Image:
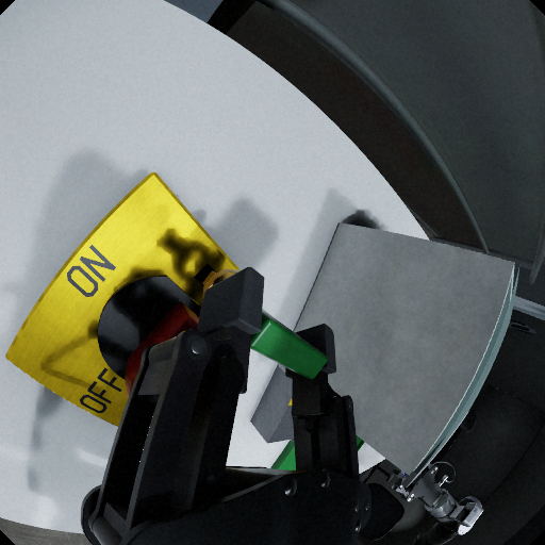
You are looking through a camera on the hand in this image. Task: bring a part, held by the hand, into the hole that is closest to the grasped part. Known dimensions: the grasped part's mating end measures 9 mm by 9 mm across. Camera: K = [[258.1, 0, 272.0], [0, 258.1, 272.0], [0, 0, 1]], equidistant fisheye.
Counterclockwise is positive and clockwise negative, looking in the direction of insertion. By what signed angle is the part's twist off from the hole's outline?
+8°

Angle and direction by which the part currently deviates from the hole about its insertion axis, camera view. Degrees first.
8° counterclockwise

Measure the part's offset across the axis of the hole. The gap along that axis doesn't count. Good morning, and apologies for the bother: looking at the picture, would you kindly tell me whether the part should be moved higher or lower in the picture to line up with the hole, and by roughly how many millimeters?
Lower, by 2.6 mm

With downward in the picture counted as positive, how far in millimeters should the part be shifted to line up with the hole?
+2.6 mm

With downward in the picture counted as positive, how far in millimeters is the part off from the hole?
-2.6 mm

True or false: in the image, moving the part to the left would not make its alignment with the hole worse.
False

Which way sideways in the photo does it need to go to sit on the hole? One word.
right

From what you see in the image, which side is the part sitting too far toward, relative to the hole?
The left
